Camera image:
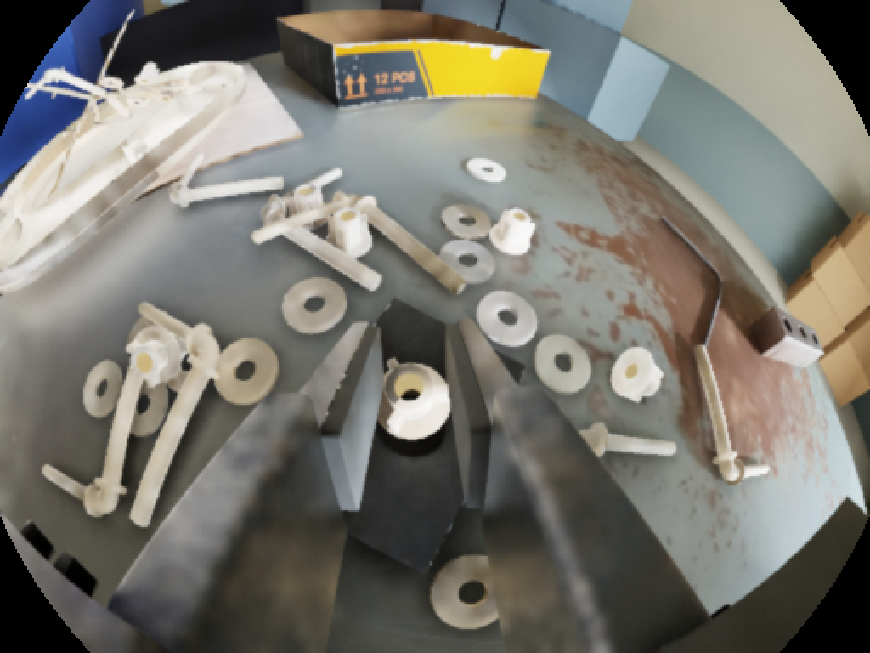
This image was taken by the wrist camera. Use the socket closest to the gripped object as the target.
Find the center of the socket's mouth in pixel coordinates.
(412, 419)

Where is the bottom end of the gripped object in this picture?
(412, 401)

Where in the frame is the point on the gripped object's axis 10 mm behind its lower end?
(410, 394)

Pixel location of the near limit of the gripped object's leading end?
(402, 438)

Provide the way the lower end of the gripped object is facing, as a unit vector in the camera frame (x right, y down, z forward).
[-0.03, 0.43, 0.90]

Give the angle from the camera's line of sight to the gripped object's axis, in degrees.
12

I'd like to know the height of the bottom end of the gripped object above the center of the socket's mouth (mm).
4.1

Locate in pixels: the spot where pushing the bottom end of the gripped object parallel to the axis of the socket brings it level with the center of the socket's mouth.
(411, 405)

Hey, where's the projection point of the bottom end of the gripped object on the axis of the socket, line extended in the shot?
(413, 415)

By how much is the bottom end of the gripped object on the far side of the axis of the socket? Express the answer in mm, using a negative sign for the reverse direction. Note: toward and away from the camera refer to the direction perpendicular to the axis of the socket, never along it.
4.2

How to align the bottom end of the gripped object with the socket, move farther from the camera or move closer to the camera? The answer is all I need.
closer

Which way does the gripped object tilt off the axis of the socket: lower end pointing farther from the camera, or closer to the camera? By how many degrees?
8° farther

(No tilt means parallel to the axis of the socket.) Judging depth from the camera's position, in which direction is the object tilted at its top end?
Toward the camera's position
